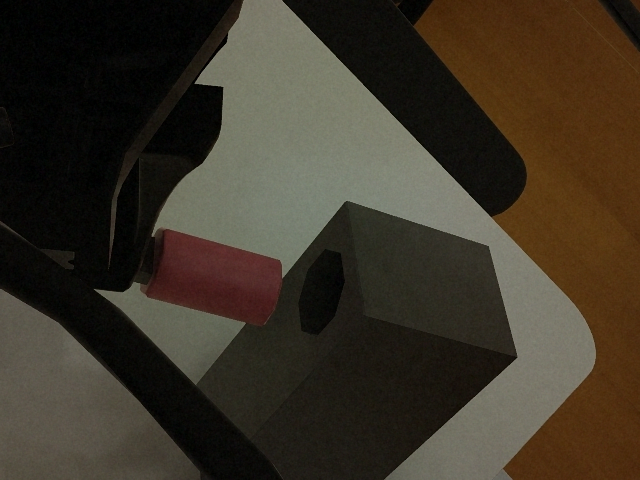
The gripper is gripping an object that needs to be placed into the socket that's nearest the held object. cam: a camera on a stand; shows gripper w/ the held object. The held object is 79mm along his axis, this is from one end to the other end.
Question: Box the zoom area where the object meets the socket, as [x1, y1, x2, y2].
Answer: [70, 150, 380, 460]
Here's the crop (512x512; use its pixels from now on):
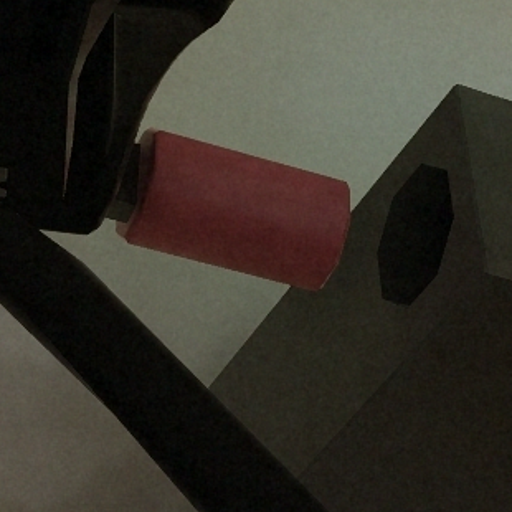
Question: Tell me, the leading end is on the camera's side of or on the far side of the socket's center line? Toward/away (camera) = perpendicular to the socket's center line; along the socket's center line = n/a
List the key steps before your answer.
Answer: Leading end at (330, 235), socket at (414, 235)
Gap along the axis ≈ 12.0 mm
Pushed straight in, it lands at (392, 252)
Its miss has a component of 16.9 px away from the camera
Scale that way ≈ 2.62 px/mm
Offset = 16.9 / 2.62 = 6.5 mm
Answer: Far side
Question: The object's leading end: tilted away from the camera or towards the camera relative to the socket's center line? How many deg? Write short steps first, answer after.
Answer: If it were straight, the object would be seen about 66° from end-on
It's seen about 72° from end-on
Its rear end leans 72 - 66 = 6° away from the camera, so its leading end points towards the camera
Answer: 6° towards
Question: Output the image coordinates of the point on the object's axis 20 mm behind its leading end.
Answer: (219, 206)
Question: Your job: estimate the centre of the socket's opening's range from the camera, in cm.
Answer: 33.6 cm
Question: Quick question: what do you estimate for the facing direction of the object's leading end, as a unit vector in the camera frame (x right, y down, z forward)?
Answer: [0.91, 0.26, 0.33]
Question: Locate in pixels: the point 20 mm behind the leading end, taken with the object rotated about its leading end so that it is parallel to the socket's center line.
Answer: (223, 206)
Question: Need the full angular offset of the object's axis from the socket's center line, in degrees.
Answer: 7
